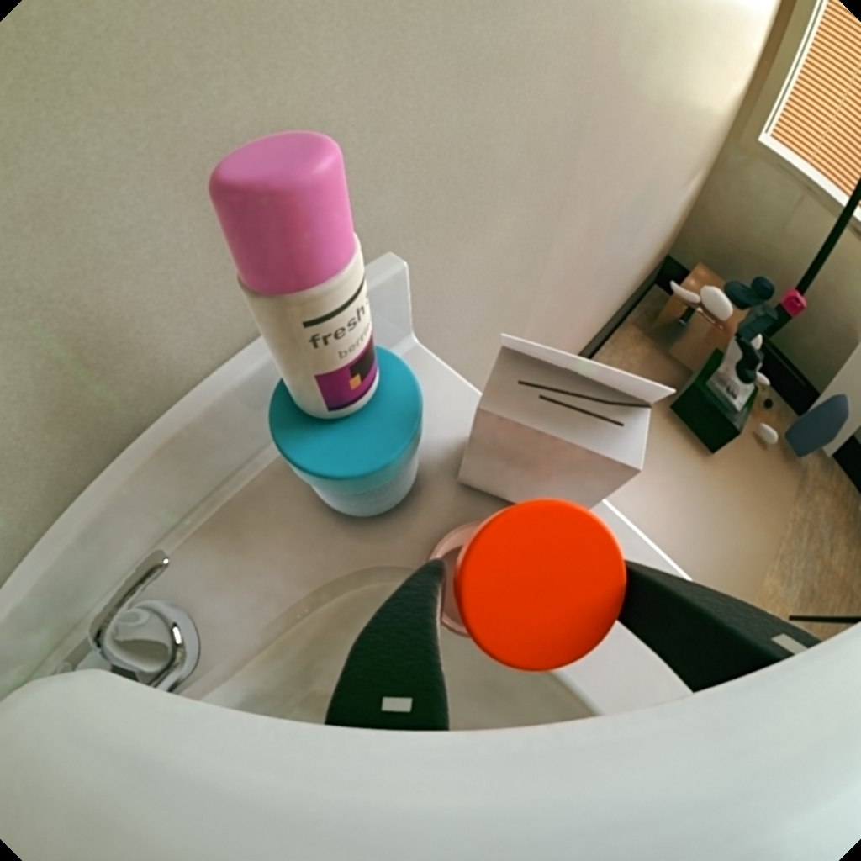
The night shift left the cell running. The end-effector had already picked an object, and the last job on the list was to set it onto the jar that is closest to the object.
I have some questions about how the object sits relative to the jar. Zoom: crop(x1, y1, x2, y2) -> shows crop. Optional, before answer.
crop(390, 480, 650, 740)
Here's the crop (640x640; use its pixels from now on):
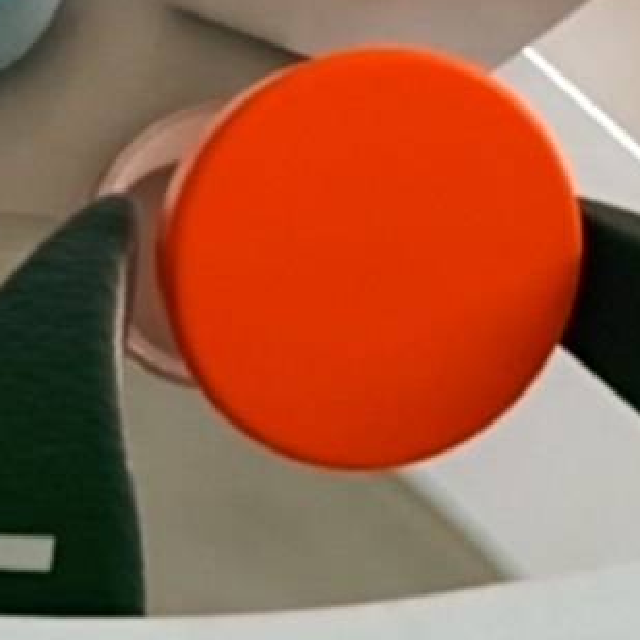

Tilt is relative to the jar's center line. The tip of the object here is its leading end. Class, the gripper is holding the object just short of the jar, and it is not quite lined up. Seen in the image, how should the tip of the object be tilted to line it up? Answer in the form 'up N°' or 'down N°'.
down 11.2°

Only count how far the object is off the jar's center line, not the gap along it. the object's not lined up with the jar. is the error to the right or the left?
to the right

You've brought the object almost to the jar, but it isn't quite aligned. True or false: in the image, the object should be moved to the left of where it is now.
True

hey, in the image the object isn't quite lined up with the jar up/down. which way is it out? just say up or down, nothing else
down

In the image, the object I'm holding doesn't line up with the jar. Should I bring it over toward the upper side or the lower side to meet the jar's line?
upper

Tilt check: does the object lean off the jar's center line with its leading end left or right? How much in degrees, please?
right, 1.0 degrees
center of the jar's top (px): (237, 240)
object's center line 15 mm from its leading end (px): (382, 263)
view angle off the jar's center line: 10.5 degrees
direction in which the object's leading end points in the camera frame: [-0.01, 0.26, 0.97]
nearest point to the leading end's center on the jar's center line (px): (276, 216)
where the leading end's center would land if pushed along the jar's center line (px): (299, 268)
